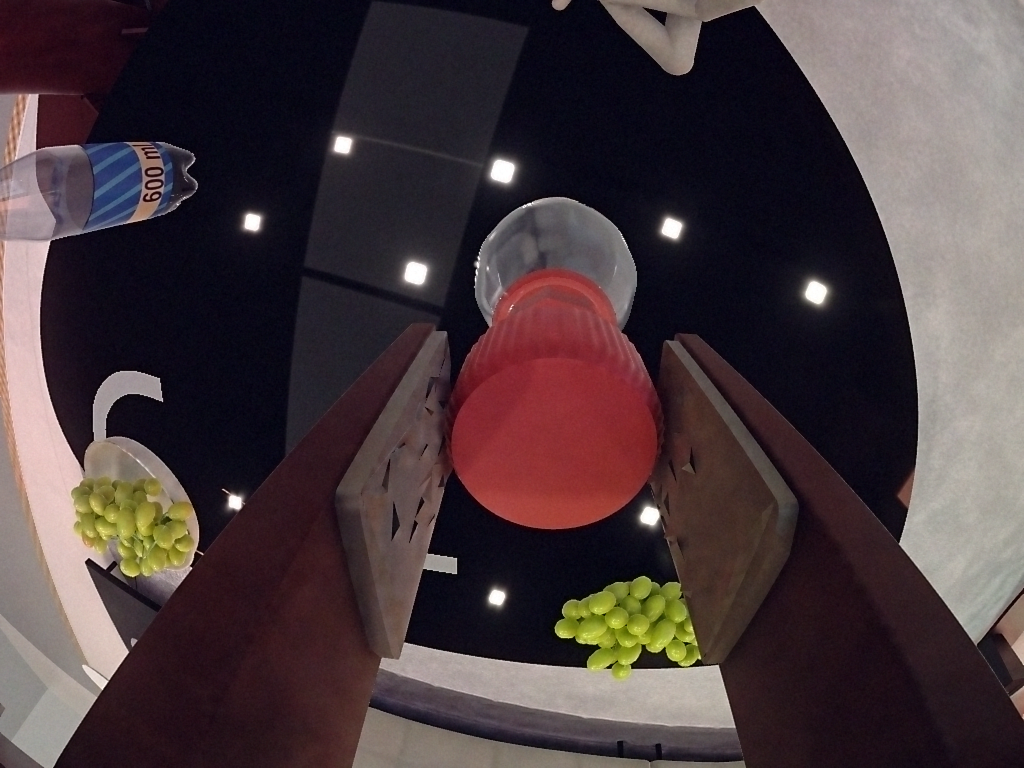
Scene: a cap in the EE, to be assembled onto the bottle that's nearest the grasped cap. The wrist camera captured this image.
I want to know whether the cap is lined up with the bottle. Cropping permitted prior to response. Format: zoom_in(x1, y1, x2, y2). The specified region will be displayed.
zoom_in(390, 230, 780, 620)
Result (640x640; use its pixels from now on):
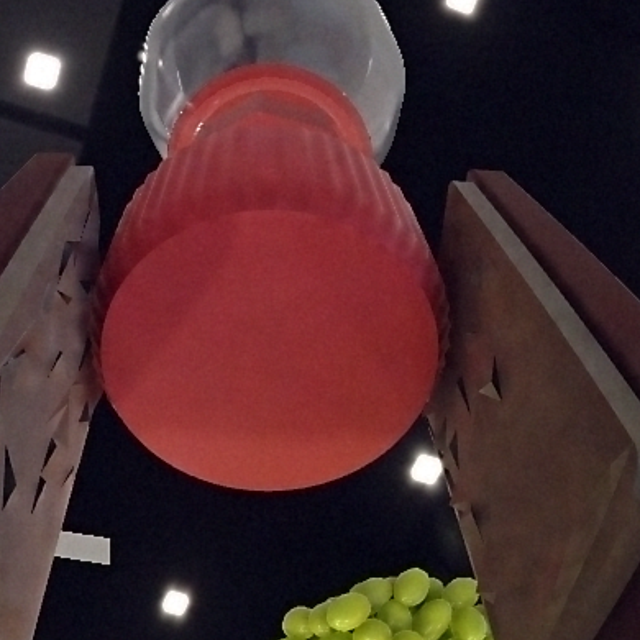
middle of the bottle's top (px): [269, 202]
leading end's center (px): [268, 273]
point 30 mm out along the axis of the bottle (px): [265, 305]
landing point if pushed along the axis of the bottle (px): [270, 180]

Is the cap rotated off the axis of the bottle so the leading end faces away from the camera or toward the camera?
toward

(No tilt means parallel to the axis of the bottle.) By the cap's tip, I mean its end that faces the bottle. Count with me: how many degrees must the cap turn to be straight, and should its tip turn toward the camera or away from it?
3 degrees, away from the camera.

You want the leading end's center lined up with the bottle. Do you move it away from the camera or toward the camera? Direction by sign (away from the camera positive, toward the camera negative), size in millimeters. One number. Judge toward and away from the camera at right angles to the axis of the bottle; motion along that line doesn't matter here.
3
